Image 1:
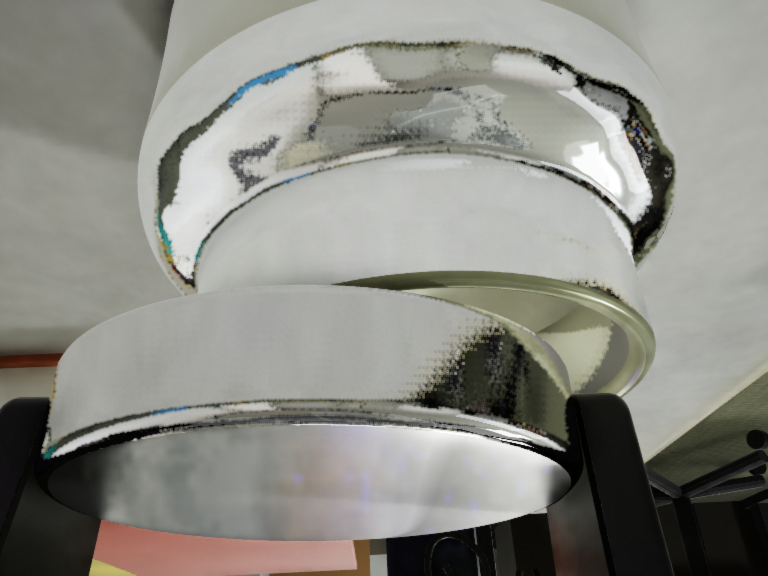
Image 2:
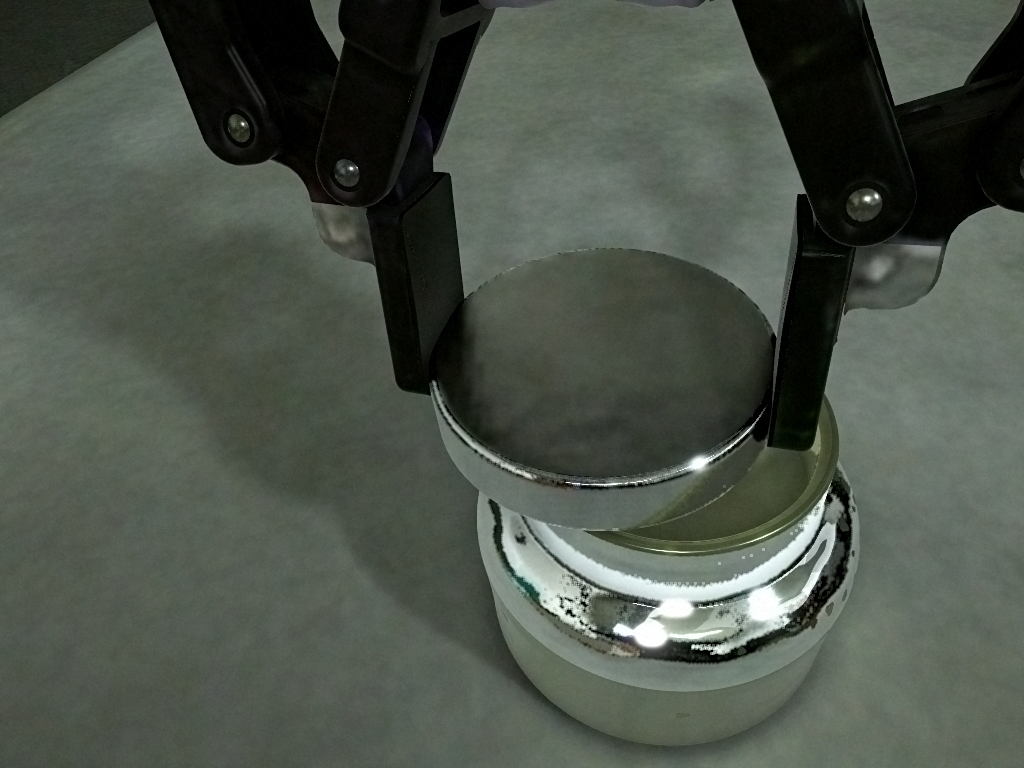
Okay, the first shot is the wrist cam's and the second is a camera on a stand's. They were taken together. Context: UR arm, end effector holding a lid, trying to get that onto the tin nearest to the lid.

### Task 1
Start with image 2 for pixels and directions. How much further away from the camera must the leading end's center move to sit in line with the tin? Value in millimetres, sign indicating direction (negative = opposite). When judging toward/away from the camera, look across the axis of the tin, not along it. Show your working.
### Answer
Image 2: leading end at x=601, y=393, tin at x=669, y=414
Image 1: leading end at x=320, y=404, tin at x=421, y=393
Let g be the gap along the axis, d the offset away from image 2's camera, and s the offset to the right in image 2
s ≈ -13.1 mm
In image 2 it looks 2.7 mm out along the axis: 0.68 g + 0.73 d + 0.05 s = 2.7
In image 1 it looks 0.4 mm out along the axis: 0.94 g - 0.35 d - 0.03 s = 0.4
Solving: g = 1.3 mm, d = 3.4 mm
Answer: -3.4

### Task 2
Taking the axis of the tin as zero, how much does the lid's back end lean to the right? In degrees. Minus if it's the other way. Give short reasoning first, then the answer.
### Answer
Leading end at x=601, y=393
10 mm back along its center line: x=600, y=355
If it were straight, that would be at x=601, y=355
The difference has a component of 1.3 px to the left
At about 5.44 px/mm, that's 1.3 / 5.44 = 0.2 mm
Its back end leans asin(0.2 / 10) = 1° that way, so its leading end points to the right
Answer: -1
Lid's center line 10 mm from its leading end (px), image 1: x=318, y=481
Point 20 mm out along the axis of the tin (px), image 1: x=434, y=551
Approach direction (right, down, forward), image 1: [-0.05, -0.87, 0.50]
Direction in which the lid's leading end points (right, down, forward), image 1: [-0.02, -0.87, 0.49]
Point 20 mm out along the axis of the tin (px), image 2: x=677, y=335
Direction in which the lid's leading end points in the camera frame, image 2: [0.10, 0.71, 0.70]
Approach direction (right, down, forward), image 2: [0.08, 0.71, 0.70]
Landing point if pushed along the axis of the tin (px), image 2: x=601, y=398
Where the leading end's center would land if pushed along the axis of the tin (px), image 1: x=320, y=394

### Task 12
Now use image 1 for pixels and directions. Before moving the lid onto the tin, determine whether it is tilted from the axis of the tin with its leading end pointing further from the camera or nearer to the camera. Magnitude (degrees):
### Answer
0 deg

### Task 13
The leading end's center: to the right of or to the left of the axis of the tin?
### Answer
Left

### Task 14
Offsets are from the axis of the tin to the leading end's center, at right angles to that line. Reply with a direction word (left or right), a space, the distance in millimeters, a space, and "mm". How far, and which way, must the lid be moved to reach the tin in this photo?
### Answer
right 13.5 mm

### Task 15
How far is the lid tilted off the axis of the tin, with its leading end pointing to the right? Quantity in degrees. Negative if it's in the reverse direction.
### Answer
1
